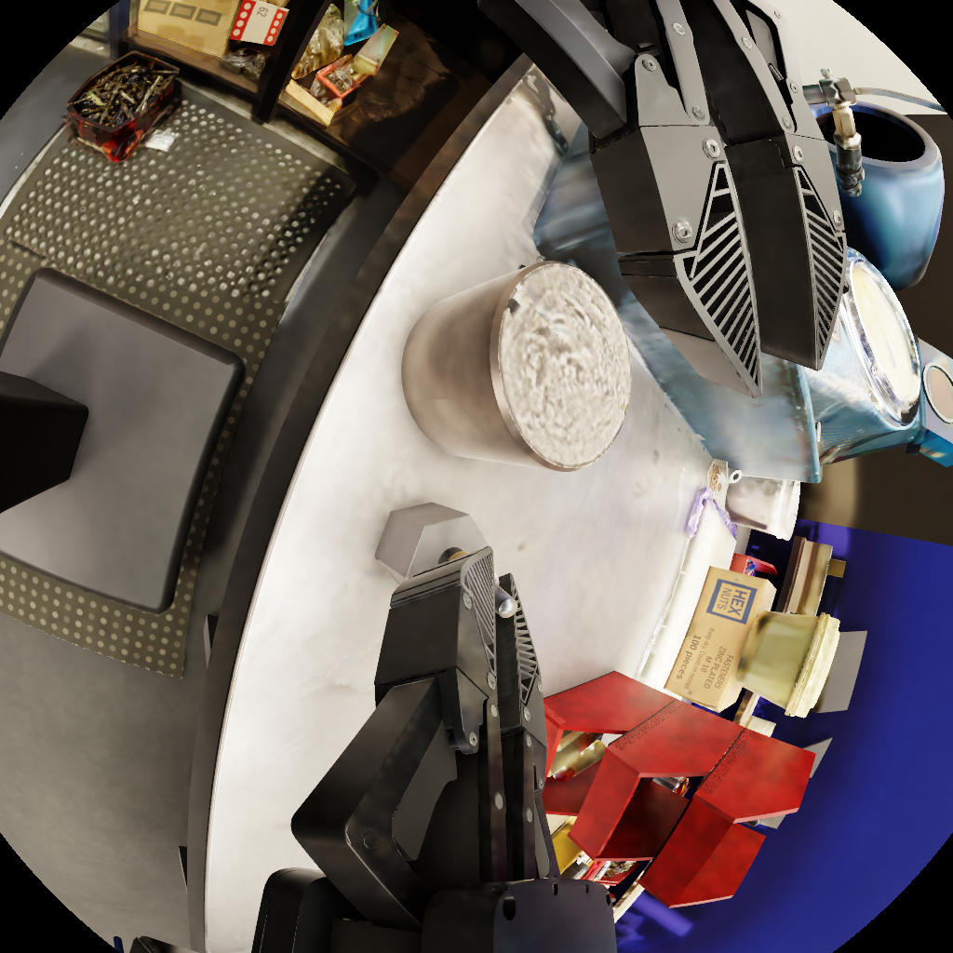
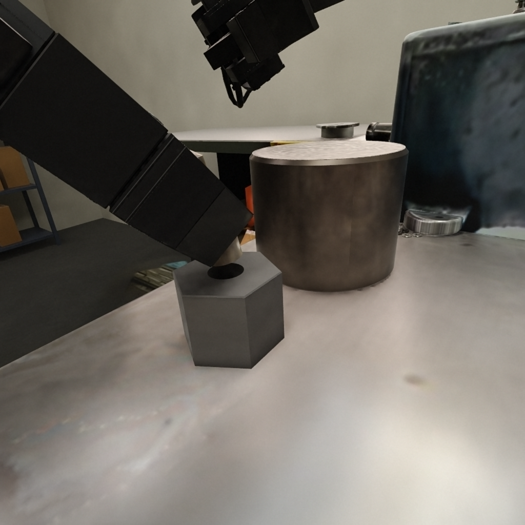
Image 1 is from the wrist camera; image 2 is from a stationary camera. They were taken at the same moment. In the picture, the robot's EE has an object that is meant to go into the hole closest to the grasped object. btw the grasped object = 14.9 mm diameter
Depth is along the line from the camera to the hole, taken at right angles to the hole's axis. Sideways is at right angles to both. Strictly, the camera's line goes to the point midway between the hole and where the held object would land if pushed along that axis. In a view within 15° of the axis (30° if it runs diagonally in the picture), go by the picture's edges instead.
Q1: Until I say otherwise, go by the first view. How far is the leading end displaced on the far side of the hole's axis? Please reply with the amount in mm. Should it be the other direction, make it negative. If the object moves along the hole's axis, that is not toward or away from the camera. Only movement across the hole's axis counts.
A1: 0
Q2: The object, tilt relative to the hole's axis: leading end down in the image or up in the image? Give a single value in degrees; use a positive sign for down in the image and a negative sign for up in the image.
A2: -8
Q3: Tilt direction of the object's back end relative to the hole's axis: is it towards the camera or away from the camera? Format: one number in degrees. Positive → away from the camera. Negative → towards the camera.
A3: -7
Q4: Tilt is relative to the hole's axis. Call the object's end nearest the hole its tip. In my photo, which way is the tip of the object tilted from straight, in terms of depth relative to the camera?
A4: Away from the camera
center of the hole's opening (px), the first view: [452, 563]
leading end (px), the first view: [460, 566]
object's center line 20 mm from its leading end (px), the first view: [481, 584]
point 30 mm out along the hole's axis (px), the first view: [493, 584]
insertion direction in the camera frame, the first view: [-0.60, -0.12, 0.79]
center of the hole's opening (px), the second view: [225, 270]
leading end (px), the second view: [225, 257]
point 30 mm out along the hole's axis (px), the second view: [217, 202]
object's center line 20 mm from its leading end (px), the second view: [210, 213]
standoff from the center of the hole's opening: 6 mm
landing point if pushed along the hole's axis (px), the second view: [226, 270]
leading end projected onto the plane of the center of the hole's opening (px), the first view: [452, 562]
